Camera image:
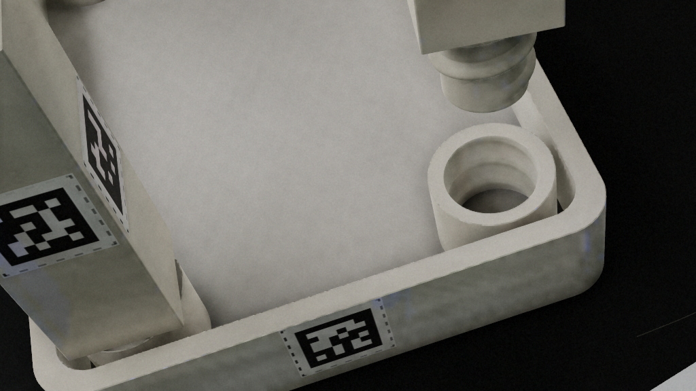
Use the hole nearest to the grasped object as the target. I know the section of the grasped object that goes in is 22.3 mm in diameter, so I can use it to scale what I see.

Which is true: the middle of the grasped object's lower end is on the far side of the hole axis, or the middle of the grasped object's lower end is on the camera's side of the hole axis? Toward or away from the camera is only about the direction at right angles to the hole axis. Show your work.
Leading end at [485, 85], hole at [490, 173]
Gap along the axis ≈ 31.5 mm
Pushed straight in, it lands at [494, 165]
Its miss has a component of 7.6 px away from the camera
Scale that way ≈ 3.12 px/mm
Offset = 7.6 / 3.12 = 2.4 mm
So: Far side
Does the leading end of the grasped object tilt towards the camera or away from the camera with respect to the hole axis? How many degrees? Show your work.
If it were straight, the grasped object would be seen about 41° from end-on
It's seen about 47° from end-on
Its tail end leans 47 - 41 = 6° away from the camera, so its leading end points towards the camera
So: 6° towards
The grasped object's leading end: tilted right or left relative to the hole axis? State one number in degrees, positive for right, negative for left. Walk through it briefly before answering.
Leading end at [485, 85]
20 mm back along its center line: [480, 18]
If it were straight, that would be at [478, 24]
The difference has a component of 2.5 px right
At about 4.64 px/mm, that's 2.5 / 4.64 = 0.5 mm
Its tail end leans asin(0.5 / 20) = 1° that way, so its leading end points left
So: -1
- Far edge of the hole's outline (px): [486, 136]
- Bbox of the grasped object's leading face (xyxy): [441, 56, 529, 115]
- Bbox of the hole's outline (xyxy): [444, 136, 538, 212]
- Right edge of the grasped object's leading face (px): [528, 80]
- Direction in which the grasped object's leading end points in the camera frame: [0.16, 0.65, 0.74]
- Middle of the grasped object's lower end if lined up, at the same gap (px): [481, 93]
